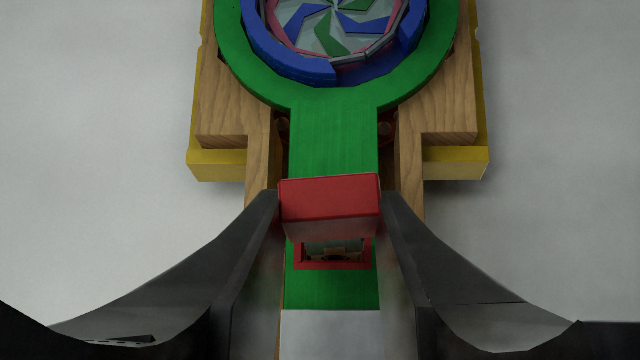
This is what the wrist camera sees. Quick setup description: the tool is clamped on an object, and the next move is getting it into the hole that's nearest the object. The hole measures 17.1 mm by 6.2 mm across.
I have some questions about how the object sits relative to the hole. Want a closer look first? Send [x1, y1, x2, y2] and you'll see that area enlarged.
[250, 160, 390, 300]
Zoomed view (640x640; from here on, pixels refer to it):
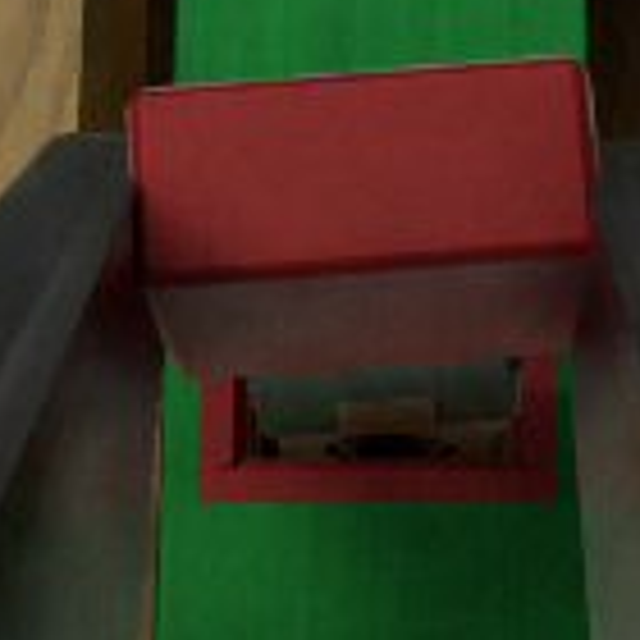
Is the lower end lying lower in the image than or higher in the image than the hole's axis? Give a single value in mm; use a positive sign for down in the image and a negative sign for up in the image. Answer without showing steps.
0.1
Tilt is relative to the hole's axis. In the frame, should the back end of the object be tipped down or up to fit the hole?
up
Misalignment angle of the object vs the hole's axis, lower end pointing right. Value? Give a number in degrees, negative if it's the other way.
-1
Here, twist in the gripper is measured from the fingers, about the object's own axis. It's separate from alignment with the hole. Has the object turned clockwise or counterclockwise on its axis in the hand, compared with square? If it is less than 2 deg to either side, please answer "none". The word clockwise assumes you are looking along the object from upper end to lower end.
Counterclockwise
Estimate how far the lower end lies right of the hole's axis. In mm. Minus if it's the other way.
0.9
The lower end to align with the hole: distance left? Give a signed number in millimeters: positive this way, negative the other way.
0.9
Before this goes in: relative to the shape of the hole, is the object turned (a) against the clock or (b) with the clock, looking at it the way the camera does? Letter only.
a
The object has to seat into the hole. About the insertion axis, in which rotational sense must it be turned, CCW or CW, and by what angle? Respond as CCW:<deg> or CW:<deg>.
CW:5
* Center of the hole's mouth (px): (376,410)
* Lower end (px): (389,402)
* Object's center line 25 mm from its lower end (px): (378,307)
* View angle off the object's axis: 12 deg
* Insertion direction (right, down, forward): [0.06, 0.35, 0.93]
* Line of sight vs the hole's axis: 15 deg
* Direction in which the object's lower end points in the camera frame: [0.05, 0.31, 0.95]
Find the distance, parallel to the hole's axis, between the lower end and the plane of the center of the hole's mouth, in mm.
Unclear when looking along the axis: probably 0 to 5 mm. A look from the side would help.
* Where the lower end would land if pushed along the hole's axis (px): (390,411)
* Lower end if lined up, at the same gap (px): (375,402)
